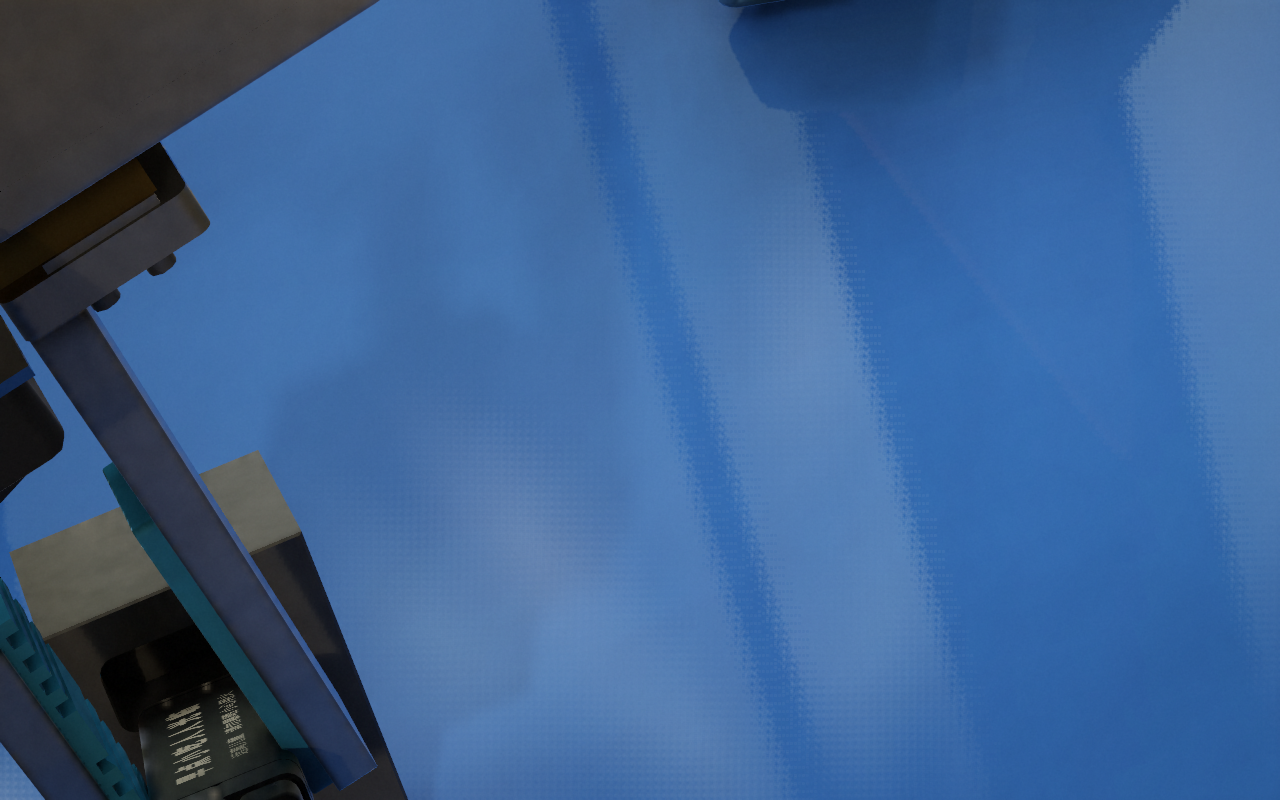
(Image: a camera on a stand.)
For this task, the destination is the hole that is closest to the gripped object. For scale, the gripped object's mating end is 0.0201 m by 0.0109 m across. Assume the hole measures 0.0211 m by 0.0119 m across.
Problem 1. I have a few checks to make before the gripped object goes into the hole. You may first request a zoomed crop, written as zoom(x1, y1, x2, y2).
zoom(120, 470, 450, 800)
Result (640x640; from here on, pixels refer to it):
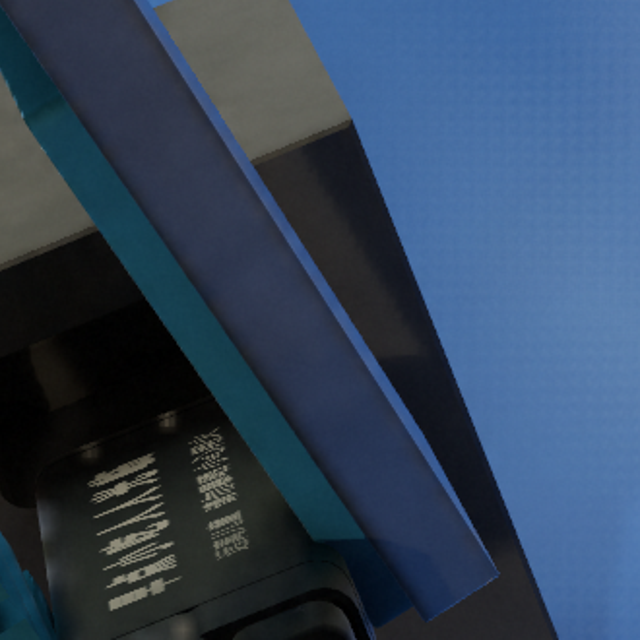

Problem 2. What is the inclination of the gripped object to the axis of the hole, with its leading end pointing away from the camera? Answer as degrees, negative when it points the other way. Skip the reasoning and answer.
+10

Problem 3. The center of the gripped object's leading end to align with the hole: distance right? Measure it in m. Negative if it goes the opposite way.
-0.002

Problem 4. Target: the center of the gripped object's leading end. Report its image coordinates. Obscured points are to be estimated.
(180, 482)

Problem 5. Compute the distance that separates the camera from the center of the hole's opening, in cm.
66.6 cm

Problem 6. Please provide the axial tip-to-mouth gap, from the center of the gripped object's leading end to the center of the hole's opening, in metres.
0.003 m

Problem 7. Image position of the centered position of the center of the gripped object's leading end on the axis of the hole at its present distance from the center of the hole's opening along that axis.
(122, 407)

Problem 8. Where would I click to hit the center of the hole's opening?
(116, 392)

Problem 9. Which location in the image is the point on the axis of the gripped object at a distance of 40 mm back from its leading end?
(208, 606)

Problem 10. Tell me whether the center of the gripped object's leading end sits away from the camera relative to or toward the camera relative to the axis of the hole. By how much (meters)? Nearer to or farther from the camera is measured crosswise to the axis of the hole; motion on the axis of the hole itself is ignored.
away, 0.007 m

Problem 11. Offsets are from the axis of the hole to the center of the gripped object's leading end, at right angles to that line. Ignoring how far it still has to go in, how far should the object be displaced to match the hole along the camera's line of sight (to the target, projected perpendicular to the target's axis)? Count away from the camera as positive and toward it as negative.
-7 mm

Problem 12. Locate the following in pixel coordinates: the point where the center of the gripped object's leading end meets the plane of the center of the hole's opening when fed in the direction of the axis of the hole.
(174, 467)

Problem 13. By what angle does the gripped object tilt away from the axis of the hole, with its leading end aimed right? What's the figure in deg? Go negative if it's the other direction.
+2

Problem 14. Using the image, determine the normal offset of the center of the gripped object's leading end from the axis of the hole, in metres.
0.007 m
